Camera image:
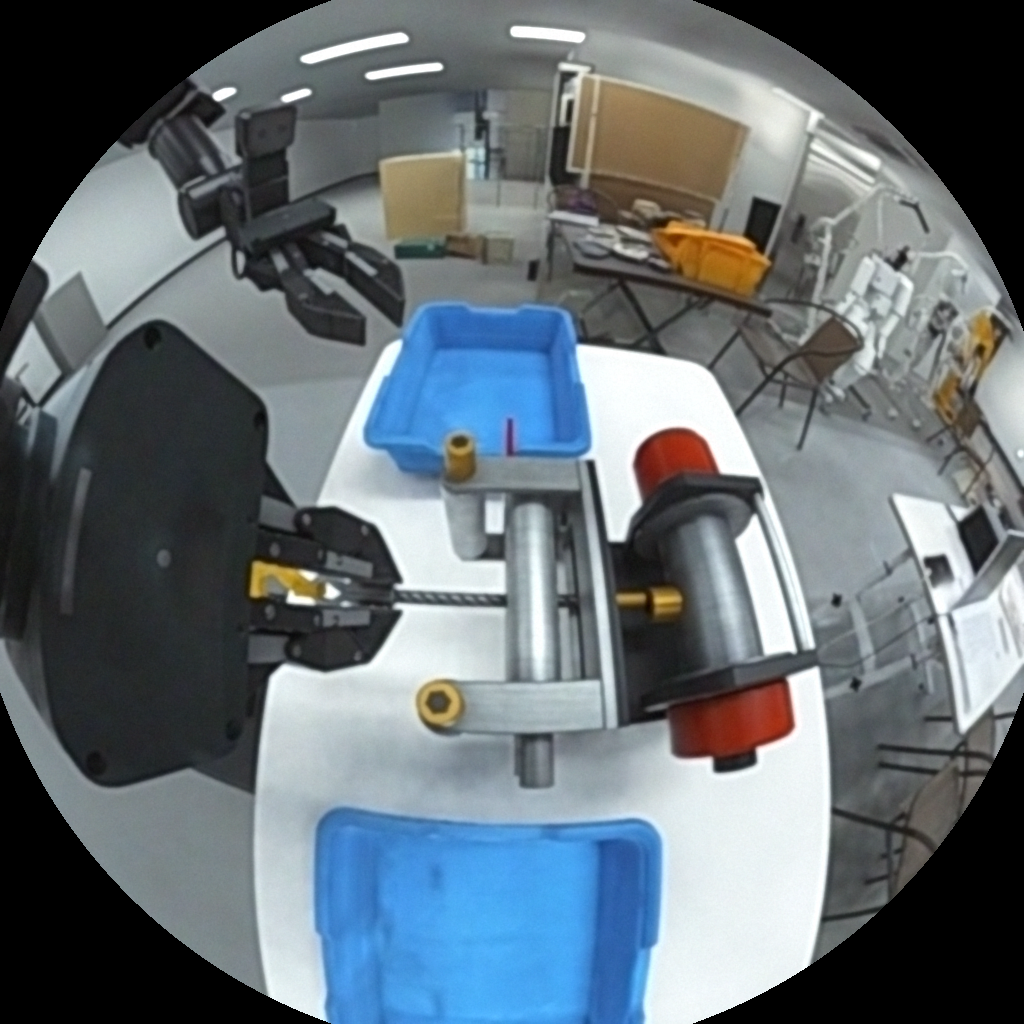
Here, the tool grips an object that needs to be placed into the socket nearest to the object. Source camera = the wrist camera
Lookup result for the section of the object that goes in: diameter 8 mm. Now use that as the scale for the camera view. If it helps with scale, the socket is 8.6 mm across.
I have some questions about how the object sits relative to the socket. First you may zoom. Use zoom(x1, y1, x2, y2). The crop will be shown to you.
zoom(580, 550, 680, 650)
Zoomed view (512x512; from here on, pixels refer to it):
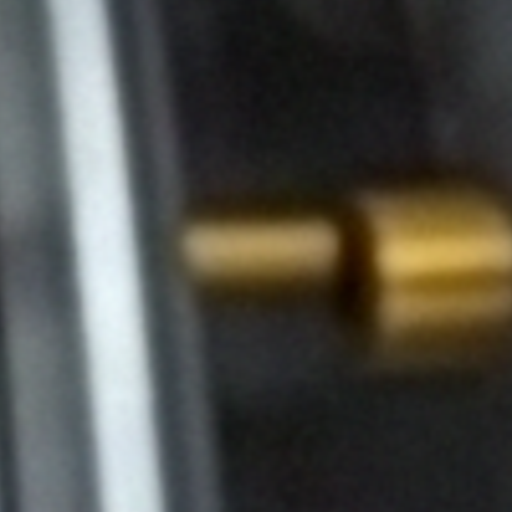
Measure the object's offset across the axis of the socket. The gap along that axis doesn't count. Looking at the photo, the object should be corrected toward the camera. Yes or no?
Yes
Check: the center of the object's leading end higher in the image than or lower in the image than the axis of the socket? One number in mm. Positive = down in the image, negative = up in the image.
-4
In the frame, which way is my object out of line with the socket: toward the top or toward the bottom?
top
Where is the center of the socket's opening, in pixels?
x=349, y=284
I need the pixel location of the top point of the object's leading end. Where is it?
x=325, y=218
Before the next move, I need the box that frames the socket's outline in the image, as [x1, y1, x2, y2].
[333, 242, 365, 325]
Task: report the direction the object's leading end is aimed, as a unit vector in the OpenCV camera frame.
[1.00, 0.04, 0.09]
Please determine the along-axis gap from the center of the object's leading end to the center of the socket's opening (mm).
1 mm
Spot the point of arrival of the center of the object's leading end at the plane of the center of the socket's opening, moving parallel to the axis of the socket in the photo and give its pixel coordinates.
x=334, y=252
